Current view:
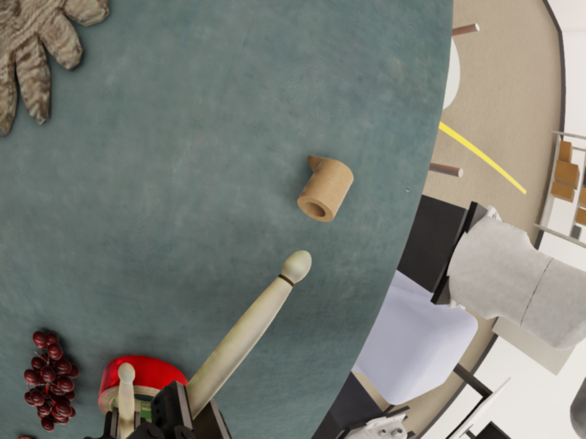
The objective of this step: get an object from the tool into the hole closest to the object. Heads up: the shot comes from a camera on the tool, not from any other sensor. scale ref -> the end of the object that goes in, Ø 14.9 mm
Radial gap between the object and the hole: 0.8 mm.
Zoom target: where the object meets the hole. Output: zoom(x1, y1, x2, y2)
zoom(240, 180, 400, 340)
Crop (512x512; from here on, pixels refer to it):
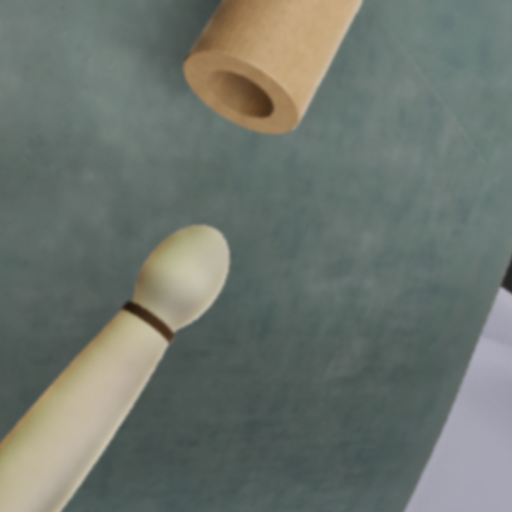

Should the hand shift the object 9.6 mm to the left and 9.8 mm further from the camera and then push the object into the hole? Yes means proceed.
No. Swing the object's rear end 7° to the right, pivoting on its leading end. Then make that move, and guide it straight in.

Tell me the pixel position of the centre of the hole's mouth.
(240, 94)

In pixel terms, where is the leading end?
(216, 231)

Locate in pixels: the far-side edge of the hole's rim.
(232, 109)

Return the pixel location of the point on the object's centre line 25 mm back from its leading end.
(140, 334)

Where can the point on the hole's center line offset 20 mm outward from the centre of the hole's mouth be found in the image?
(197, 167)

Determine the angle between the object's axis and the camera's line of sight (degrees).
73°

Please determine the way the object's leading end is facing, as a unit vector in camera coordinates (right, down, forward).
[0.58, -0.73, 0.36]

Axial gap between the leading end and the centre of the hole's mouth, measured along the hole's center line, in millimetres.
33.5 mm

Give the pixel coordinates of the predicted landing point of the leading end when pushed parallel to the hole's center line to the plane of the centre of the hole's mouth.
(289, 97)

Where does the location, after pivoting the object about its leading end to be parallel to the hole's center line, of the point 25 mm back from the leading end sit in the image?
(153, 342)
